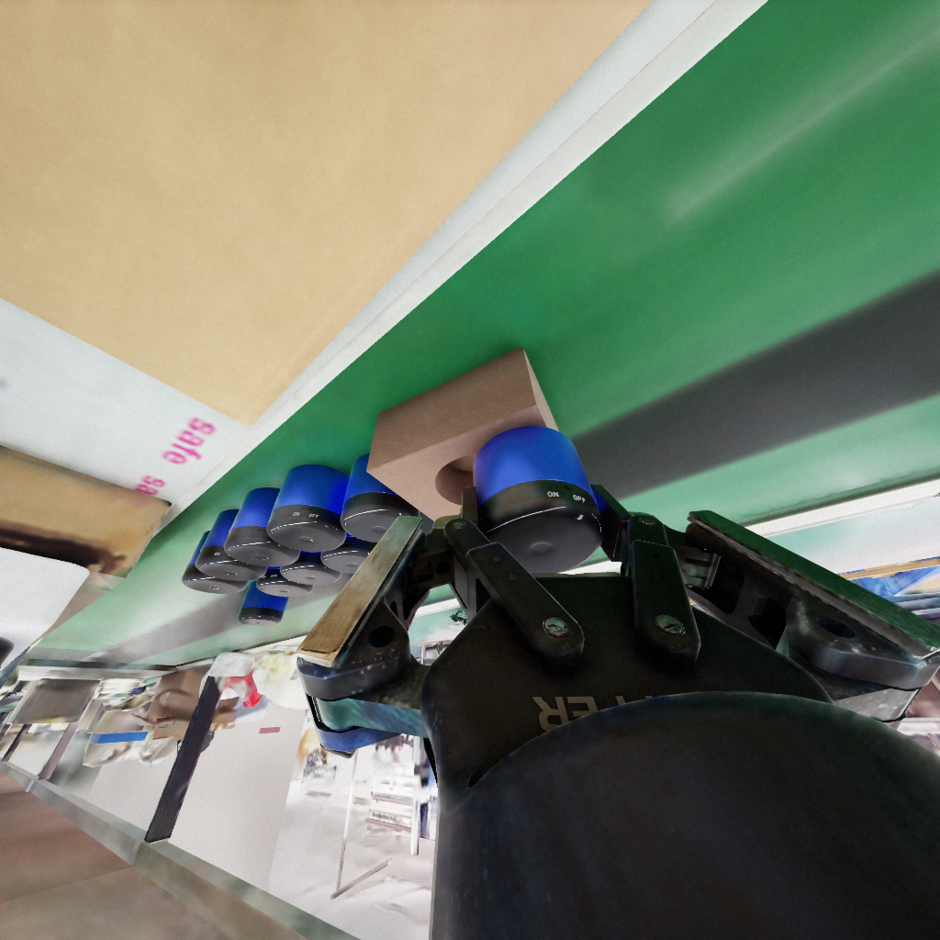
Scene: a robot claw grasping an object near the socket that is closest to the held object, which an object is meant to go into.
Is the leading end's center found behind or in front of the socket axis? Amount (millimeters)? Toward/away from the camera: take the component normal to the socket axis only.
20 mm in front

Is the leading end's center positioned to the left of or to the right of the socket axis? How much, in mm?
27 mm right

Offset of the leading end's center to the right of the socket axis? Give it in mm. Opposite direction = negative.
27

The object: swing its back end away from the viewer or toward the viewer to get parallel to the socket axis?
Away

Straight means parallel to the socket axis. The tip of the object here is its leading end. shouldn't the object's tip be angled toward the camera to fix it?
yes

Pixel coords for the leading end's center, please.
(524, 467)

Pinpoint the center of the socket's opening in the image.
(481, 483)

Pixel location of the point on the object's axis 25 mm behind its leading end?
(531, 500)

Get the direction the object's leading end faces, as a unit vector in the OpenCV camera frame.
[-0.01, -0.69, 0.72]

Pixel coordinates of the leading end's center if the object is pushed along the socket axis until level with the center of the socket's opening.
(523, 459)
